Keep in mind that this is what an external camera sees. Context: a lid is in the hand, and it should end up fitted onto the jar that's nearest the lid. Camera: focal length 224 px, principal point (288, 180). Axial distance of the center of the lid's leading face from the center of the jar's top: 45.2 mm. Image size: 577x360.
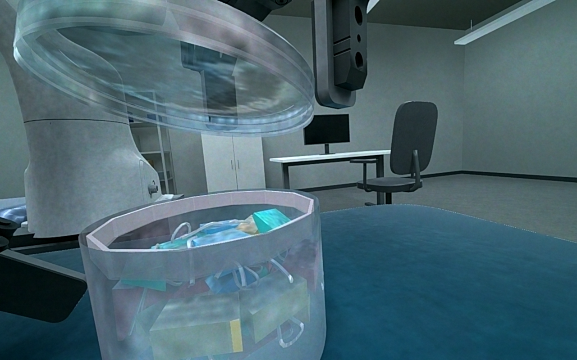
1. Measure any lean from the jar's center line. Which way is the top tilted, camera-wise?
Away from the camera.
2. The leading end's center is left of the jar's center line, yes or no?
Yes
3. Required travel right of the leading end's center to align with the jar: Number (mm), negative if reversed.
3.6
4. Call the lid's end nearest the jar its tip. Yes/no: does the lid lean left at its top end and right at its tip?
no
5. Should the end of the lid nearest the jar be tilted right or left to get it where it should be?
right
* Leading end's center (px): (197, 110)
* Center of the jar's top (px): (217, 208)
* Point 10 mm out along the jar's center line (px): (214, 188)
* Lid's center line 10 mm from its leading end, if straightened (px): (194, 86)
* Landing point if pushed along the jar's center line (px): (209, 211)
